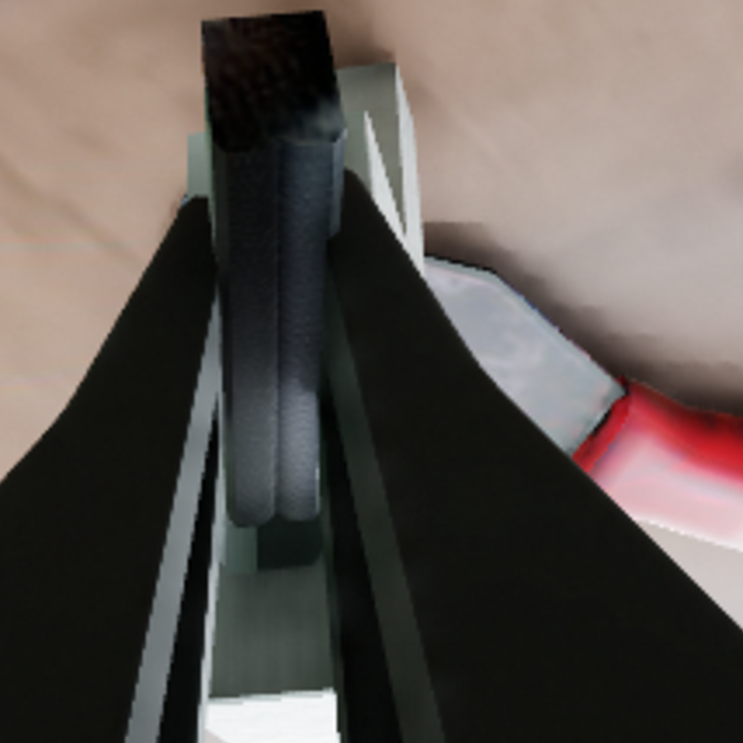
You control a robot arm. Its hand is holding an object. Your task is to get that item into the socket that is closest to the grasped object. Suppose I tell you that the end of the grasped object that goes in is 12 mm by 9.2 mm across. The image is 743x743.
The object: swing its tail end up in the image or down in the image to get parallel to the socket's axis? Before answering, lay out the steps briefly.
Leading end at (269, 458)
50 mm back along its center line: (272, 151)
If it were straight, that would be at (125, 241)
The difference has a component of 86.4 px up in the image
At about 13.28 px/mm, that's 86.4 / 13.28 = 6.5 mm
Its tail end leans asin(6.5 / 50) = 7° that way, so its leading end points down in the image
Answer: down
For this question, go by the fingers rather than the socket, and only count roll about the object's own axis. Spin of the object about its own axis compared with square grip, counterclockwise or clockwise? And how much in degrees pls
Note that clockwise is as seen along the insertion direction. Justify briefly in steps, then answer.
Across its leading end, its midline runs from (222, 464) to (316, 453)
Square in the fingers, that would run from (222, 459) to (316, 458)
So it's rolled about 6° counterclockwise
Answer: 6° counterclockwise
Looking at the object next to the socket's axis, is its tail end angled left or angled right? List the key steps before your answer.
Leading end at (269, 458)
50 mm back along its center line: (272, 151)
If it were straight, that would be at (125, 241)
The difference has a component of 138.1 px right
At about 13.6 px/mm, that's 138.1 / 13.6 = 10.2 mm
Its tail end leans asin(10.2 / 50) = 12° that way, so its leading end points left
Answer: right
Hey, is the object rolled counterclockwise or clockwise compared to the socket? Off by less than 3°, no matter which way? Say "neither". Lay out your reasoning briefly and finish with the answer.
Across its leading end, its midline runs from (222, 464) to (316, 453)
Matched to the socket, that would run from (222, 459) to (316, 457)
So it's rolled about 5° counterclockwise
Answer: counterclockwise
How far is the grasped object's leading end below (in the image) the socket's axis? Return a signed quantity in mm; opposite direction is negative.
-2.5
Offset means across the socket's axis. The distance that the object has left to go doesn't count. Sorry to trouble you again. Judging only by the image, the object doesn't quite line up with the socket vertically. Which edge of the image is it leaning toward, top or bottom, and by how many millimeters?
Top, 2.5 mm
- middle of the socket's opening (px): (269, 493)
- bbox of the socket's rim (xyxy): [218, 416, 323, 574]
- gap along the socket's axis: 1.8 mm
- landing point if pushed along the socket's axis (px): (273, 464)
